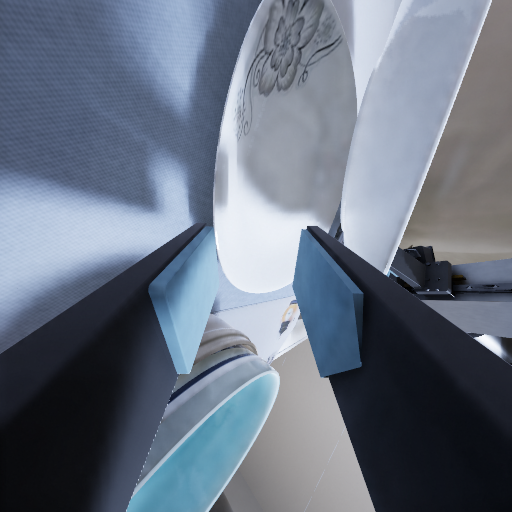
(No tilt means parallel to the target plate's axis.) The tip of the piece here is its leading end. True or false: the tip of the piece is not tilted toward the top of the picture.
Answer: True
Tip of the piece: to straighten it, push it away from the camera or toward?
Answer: Away
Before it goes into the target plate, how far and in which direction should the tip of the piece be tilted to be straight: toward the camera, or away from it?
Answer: 4° away from the camera
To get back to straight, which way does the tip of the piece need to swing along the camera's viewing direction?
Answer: Away from the camera
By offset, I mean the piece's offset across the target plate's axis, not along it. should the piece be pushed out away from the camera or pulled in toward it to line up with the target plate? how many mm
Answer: pulled in toward the camera, 13.0 mm
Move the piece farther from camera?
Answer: No
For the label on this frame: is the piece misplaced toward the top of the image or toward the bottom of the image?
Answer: Top
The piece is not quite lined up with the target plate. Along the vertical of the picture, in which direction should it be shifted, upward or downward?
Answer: Downward
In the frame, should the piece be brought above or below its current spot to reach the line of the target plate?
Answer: Below
